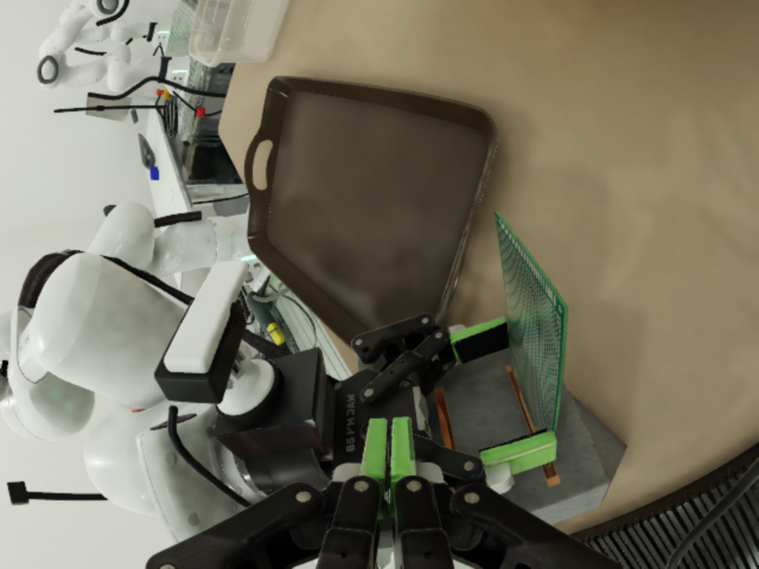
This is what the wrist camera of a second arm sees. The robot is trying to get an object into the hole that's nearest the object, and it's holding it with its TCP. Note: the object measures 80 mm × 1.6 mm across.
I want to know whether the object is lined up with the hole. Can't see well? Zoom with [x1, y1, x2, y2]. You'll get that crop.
[330, 140, 750, 560]
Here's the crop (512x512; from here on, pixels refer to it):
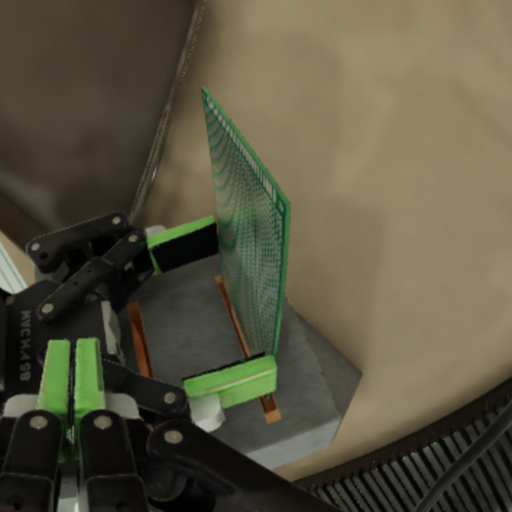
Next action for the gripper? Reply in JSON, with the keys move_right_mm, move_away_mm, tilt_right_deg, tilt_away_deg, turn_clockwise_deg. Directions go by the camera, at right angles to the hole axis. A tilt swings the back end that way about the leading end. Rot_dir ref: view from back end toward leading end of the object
{"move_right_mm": 0.6, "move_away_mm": -3.9, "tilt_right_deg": -4, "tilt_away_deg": -1, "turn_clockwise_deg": 0}
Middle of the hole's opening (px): (245, 340)
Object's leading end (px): (243, 333)
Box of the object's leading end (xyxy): [221, 278, 269, 399]
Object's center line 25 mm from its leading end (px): (244, 304)
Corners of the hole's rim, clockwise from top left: (217, 283), (227, 279), (277, 409), (264, 413)
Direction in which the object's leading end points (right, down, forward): [0.28, 0.79, 0.54]
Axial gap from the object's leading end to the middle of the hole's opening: 1 mm
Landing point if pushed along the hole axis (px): (243, 334)
